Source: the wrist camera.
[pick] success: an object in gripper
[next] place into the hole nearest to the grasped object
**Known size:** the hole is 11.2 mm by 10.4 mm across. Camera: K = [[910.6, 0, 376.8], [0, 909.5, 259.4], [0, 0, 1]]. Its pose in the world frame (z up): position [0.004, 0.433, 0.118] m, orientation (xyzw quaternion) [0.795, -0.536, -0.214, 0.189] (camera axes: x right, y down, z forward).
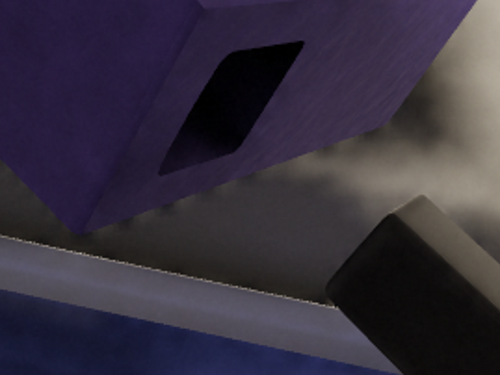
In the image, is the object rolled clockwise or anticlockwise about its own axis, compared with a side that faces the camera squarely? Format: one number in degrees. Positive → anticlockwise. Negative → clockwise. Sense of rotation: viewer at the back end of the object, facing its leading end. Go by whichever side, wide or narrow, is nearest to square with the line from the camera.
22.9
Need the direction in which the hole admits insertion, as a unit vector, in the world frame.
[0.21, 0.90, -0.39]
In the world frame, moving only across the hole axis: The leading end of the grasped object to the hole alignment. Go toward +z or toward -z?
+z
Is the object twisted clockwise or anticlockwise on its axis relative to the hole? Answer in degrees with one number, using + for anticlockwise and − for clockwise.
-7.7
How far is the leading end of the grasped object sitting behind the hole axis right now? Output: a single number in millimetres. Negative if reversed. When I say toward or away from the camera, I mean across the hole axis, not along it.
5
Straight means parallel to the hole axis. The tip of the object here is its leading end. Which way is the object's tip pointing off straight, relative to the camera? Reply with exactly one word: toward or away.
toward
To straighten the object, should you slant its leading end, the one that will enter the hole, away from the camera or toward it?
away
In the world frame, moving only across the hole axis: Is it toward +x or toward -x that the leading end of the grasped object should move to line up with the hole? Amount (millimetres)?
+x, 3 mm
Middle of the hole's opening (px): (231, 107)
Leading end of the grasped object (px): (370, 239)
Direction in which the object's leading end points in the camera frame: [-0.72, -0.69, 0.07]
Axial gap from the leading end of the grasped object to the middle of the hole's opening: 13 mm
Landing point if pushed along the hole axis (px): (251, 124)
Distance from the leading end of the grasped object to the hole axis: 5 mm
